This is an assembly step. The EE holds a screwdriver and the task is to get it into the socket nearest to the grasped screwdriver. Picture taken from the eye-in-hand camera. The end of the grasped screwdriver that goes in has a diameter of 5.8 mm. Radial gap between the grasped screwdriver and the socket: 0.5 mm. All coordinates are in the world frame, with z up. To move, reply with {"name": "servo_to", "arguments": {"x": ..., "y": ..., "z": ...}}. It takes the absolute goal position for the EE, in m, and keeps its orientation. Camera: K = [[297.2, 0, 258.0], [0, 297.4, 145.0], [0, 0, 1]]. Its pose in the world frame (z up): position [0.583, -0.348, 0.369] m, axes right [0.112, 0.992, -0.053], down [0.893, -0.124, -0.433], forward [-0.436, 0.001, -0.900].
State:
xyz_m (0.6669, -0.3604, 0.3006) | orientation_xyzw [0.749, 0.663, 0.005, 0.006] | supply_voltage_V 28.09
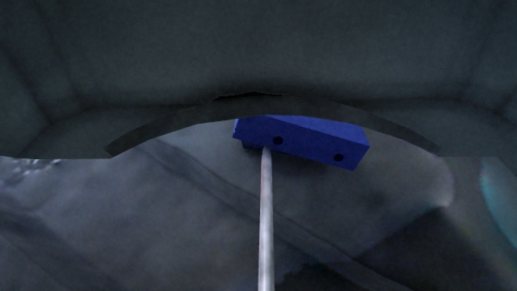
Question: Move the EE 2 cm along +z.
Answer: {"name": "servo_to", "arguments": {"x": 0.6669, "y": -0.3604, "z": 0.3206}}

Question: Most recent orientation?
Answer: [0.749, 0.663, 0.005, 0.006]

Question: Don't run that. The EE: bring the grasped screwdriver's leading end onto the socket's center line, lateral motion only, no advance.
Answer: {"name": "servo_to", "arguments": {"x": 0.6690, "y": -0.3535, "z": 0.2983}}
